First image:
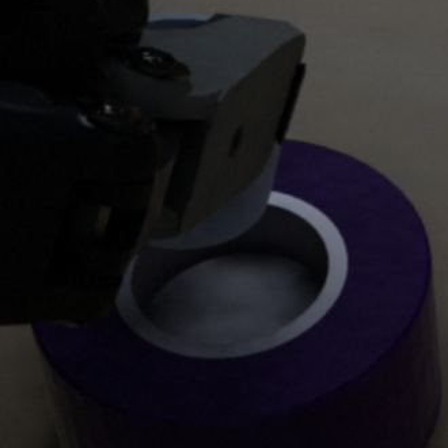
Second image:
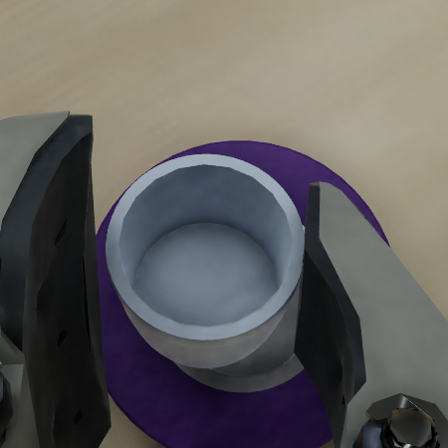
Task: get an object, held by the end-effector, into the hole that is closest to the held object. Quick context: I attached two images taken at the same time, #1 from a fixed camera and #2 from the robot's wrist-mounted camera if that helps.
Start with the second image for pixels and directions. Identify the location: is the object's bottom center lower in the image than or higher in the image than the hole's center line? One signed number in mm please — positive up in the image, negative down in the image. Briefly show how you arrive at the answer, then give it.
Bottom at (205, 295), hole at (241, 293)
Gap along the axis ≈ 11.3 mm
Pushed straight in, it lands at (206, 302)
Its miss has a component of 9.3 px down in the image
Scale that way ≈ 5.67 px/mm
Offset = 9.3 / 5.67 = 1.6 mm
Answer: -1.6
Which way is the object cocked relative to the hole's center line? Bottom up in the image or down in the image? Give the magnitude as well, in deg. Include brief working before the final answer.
Bottom at (205, 295)
20 mm back along its center line: (205, 248)
If it were straight, that would be at (205, 279)
The difference has a component of 31.4 px up in the image
At about 6.83 px/mm, that's 31.4 / 6.83 = 4.6 mm
Its rear end leans asin(4.6 / 20) = 13° that way, so its bottom points down in the image
Answer: Down, 13°
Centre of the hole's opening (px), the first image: (230, 270)
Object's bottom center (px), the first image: (179, 202)
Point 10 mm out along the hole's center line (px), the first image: (221, 220)
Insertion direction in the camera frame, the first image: [0.04, 0.76, 0.65]
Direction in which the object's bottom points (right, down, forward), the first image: [-0.10, 0.86, 0.50]
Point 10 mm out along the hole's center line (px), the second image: (243, 286)
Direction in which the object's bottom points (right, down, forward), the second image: [-0.01, 0.55, 0.83]
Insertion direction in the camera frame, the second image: [-0.01, 0.34, 0.94]
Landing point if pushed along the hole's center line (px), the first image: (189, 259)
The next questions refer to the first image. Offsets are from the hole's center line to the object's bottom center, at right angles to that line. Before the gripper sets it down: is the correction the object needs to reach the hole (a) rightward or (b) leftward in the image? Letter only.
a
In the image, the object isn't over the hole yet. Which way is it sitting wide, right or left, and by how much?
Left, 5.5 mm
